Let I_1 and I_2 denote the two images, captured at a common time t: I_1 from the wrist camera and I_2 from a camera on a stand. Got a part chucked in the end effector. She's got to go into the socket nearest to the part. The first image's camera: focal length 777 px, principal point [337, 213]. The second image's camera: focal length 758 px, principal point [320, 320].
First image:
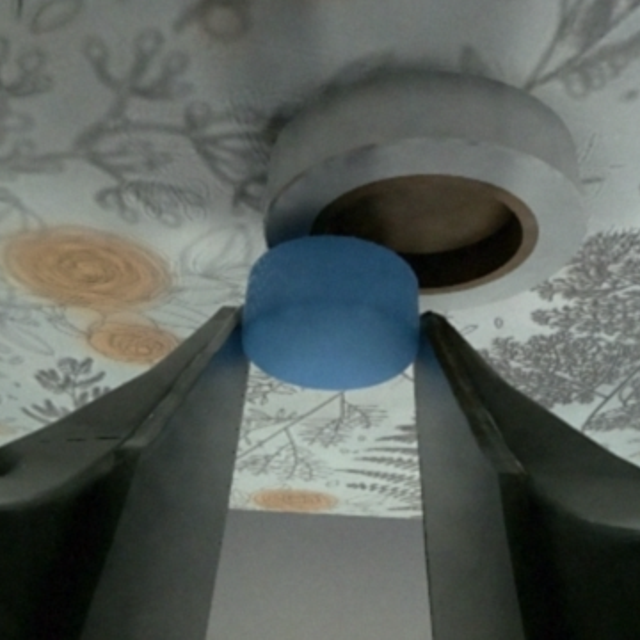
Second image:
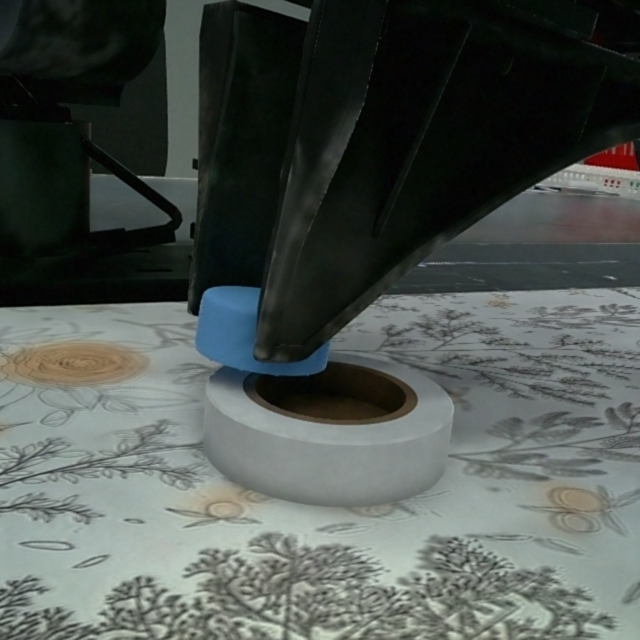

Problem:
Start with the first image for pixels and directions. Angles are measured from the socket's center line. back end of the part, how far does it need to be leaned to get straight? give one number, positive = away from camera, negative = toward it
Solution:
+7°
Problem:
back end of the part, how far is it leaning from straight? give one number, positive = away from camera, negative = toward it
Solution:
-7°
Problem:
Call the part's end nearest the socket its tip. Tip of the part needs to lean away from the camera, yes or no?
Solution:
No
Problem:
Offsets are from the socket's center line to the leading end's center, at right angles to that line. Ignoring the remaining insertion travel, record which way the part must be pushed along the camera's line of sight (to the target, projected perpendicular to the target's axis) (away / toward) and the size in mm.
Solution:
Toward, 9.9 mm
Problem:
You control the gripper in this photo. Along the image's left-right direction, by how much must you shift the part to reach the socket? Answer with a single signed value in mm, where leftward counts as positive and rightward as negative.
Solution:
-16.8 mm
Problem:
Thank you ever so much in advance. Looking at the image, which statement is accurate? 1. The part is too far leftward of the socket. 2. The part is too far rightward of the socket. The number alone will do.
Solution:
1
